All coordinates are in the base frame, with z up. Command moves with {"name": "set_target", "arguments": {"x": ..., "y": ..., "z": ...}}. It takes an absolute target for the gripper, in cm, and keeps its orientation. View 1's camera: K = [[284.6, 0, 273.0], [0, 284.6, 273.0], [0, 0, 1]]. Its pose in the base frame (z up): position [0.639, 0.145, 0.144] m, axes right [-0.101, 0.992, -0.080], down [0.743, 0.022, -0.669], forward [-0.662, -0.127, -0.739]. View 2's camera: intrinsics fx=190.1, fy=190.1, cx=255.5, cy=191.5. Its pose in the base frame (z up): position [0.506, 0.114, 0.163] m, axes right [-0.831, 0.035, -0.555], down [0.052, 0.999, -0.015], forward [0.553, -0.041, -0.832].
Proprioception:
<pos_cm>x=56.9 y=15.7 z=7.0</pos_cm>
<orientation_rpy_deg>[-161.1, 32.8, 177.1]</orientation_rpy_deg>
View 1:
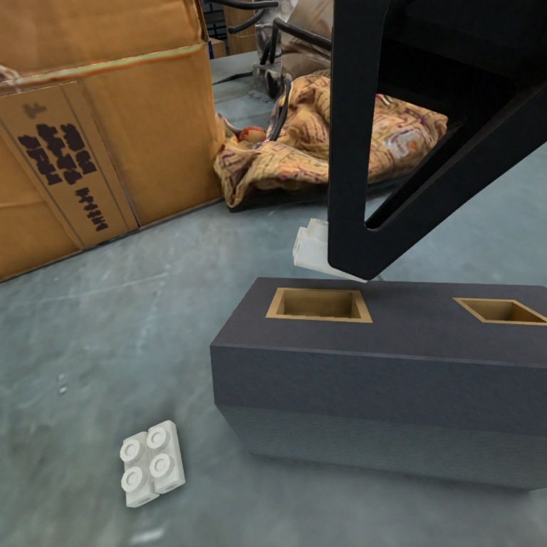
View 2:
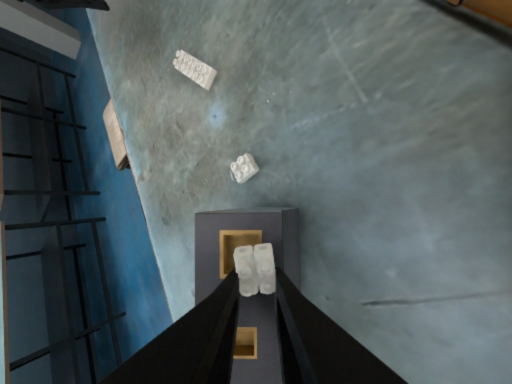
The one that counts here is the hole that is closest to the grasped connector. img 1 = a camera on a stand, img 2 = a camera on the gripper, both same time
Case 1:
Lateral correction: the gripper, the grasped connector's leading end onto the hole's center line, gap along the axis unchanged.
{"name": "set_target", "arguments": {"x": 57.8, "y": 15.4, "z": 7.5}}

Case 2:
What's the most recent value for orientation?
[-161.1, 32.8, 177.1]
